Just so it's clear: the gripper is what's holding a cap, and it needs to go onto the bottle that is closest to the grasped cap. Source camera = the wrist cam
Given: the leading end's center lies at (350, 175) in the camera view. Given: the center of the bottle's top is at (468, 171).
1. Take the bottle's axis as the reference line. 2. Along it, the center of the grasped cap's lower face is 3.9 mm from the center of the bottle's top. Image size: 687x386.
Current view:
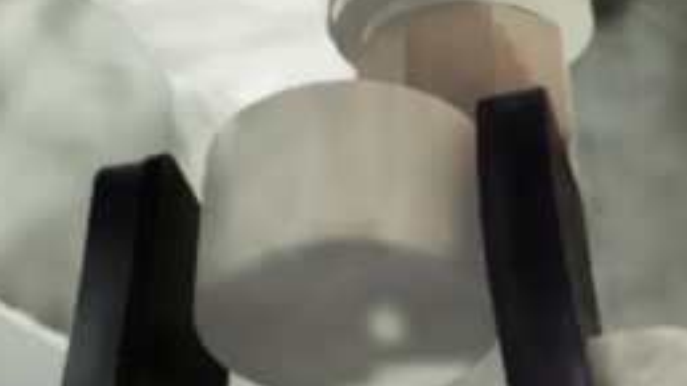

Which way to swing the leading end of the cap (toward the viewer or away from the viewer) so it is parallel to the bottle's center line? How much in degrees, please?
Toward, 12 deg

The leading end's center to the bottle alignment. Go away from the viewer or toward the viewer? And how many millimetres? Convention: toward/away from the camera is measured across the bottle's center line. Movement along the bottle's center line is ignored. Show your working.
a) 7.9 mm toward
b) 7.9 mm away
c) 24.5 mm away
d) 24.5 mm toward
Leading end at (350, 175), bottle at (468, 171)
Gap along the axis ≈ 3.9 mm
Pushed straight on, it lands at (350, 141)
Its miss has a component of 32.3 px toward the viewer
Scale that way ≈ 4.07 px/mm
Offset = 32.3 / 4.07 = 7.9 mm
Answer: b

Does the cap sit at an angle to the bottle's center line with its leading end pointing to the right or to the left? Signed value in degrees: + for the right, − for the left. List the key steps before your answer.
Leading end at (350, 175)
10 mm back along its center line: (349, 257)
If it were straight, that would be at (350, 267)
The difference has a component of 0.6 px to the right
At about 10.06 px/mm, that's 0.6 / 10.06 = 0.1 mm
Its back end leans asin(0.1 / 10) = 1° that way, so its leading end points to the left
Answer: -1

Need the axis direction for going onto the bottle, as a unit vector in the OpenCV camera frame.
[0.00, -0.83, 0.55]
